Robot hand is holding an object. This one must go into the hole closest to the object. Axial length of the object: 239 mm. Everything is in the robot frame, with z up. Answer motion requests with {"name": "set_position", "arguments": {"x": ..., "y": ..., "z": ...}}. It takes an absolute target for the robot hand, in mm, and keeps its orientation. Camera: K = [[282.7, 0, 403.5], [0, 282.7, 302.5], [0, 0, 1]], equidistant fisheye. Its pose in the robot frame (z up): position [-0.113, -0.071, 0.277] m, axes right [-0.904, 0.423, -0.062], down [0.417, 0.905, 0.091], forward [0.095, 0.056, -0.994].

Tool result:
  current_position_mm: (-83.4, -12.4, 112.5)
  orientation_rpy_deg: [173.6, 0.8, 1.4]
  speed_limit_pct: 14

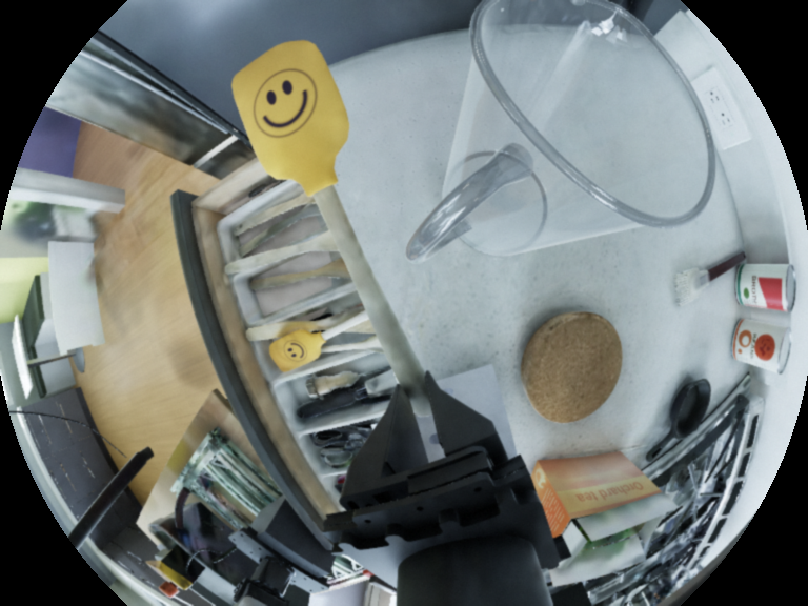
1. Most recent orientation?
[173.6, 0.8, 1.4]

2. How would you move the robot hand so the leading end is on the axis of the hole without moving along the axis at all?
{"name": "set_position", "arguments": {"x": -83.6, "y": -11.1, "z": 115.4}}

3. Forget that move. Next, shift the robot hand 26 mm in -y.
{"name": "set_position", "arguments": {"x": -83.4, "y": -38.4, "z": 112.5}}
